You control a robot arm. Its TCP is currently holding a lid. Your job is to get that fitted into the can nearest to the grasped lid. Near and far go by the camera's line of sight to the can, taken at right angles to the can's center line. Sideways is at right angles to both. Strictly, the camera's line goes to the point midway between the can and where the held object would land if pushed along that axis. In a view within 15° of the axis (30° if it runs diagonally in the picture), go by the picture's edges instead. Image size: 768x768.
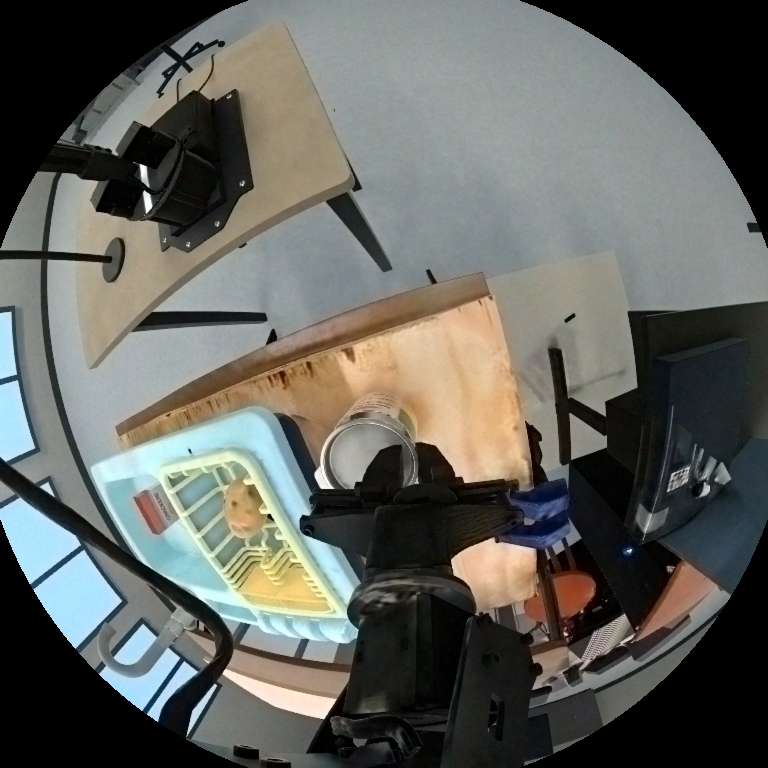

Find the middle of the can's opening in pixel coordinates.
(371, 451)

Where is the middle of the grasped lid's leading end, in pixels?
(370, 461)

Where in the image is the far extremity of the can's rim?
(358, 483)

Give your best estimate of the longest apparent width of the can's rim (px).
83

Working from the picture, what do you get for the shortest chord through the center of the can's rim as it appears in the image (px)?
73

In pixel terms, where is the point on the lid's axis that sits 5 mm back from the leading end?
(369, 464)

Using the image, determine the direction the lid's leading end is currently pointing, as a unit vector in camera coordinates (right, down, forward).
[0.08, -0.12, 0.99]

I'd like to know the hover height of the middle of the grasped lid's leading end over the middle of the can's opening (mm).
12.0

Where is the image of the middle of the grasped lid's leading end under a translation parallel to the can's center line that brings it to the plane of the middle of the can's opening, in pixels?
(373, 453)

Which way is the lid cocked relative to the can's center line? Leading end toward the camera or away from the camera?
Away

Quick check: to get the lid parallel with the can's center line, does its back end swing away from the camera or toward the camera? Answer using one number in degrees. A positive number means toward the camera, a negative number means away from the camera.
-6
